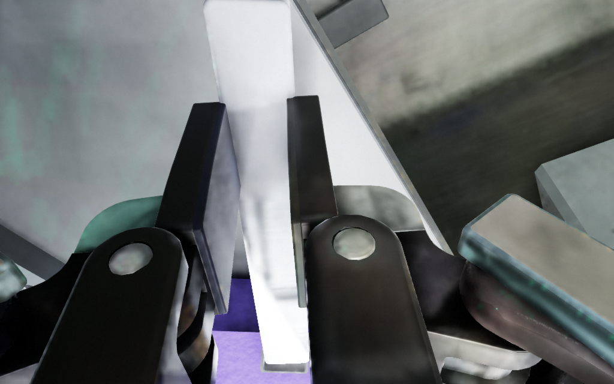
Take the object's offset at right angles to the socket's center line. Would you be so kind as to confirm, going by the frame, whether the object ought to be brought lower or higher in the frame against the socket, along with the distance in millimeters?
Higher, 1.9 mm
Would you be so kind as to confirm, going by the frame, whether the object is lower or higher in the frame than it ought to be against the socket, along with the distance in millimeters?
Lower, 1.9 mm
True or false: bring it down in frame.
False
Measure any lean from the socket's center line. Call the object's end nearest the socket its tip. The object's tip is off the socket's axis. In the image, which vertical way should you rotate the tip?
Up
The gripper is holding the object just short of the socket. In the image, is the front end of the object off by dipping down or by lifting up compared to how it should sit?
down
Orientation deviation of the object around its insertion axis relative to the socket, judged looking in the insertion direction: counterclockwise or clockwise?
counterclockwise
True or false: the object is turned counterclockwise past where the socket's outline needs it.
True
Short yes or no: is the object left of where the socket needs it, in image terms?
No
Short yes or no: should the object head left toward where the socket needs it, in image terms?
Yes
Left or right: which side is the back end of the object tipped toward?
Left
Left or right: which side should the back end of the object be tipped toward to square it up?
Right
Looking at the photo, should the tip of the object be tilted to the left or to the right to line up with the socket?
To the left.
